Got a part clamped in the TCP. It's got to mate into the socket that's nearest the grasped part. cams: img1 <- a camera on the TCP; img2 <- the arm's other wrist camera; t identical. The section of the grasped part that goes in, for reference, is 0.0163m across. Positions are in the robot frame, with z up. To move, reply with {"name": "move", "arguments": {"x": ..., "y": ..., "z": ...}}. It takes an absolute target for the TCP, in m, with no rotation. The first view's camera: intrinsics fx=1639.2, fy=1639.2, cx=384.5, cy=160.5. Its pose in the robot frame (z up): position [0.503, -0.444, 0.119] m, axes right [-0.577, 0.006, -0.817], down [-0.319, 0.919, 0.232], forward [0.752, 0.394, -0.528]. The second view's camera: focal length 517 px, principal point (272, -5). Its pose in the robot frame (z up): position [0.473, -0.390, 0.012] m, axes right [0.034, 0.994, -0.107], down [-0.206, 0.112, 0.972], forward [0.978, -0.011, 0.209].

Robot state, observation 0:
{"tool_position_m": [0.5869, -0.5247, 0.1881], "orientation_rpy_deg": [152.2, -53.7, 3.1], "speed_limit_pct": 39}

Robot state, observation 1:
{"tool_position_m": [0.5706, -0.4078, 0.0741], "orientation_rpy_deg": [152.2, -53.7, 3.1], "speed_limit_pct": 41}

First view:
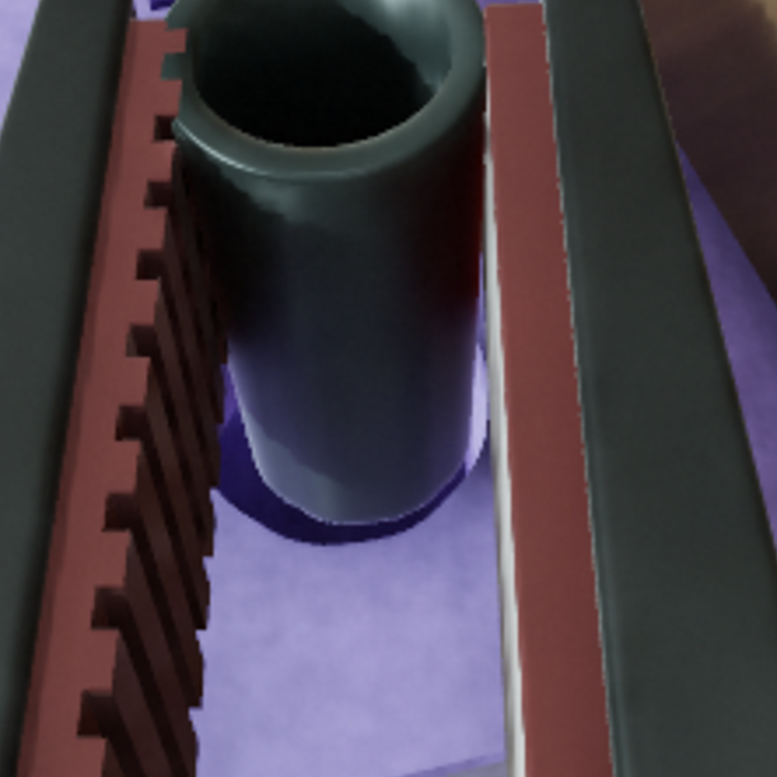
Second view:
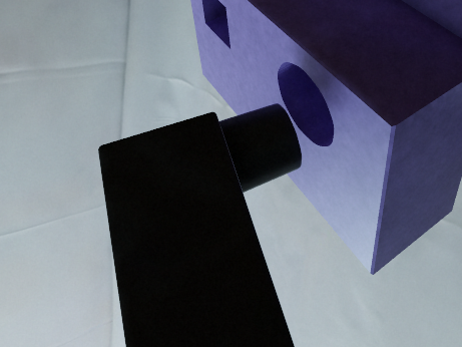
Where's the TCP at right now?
[0.5706, -0.4078, 0.0741]

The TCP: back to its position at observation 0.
{"name": "move", "arguments": {"x": 0.5869, "y": -0.5247, "z": 0.1881}}

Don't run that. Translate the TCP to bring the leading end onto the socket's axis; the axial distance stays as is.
{"name": "move", "arguments": {"x": 0.5748, "y": -0.4111, "z": 0.0731}}

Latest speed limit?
41%
